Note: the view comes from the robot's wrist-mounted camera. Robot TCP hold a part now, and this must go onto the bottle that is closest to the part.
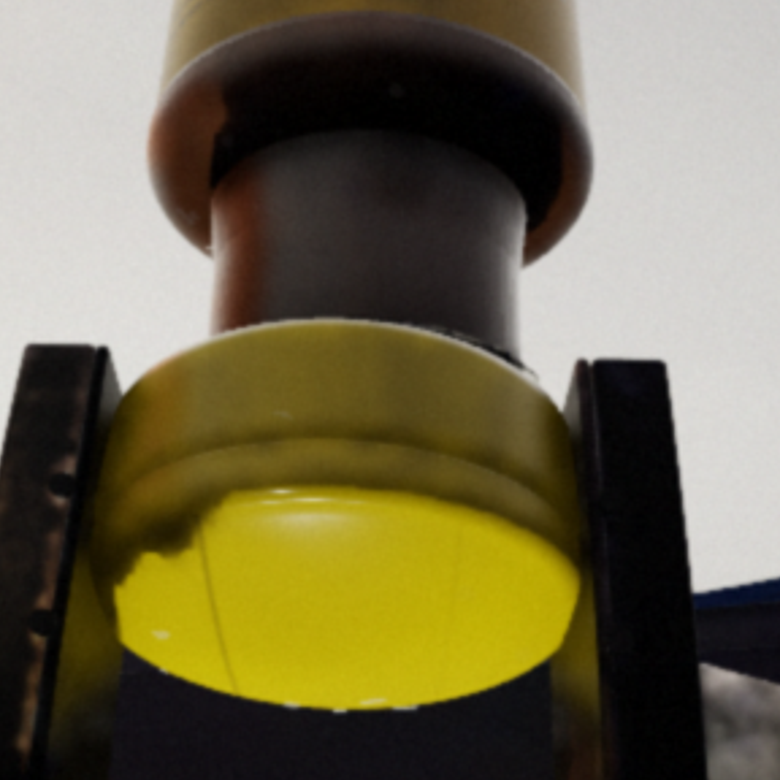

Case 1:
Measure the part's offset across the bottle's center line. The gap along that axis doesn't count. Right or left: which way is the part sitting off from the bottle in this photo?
left

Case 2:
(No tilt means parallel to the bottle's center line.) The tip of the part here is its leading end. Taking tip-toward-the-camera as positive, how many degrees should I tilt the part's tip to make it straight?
13.4 degrees

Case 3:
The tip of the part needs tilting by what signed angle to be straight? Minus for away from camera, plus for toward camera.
+13.4°

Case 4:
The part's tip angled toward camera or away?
away

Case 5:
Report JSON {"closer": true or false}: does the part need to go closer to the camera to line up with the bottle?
{"closer": false}

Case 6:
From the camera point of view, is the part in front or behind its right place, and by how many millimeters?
In front, 16.1 mm

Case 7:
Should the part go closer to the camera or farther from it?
Farther
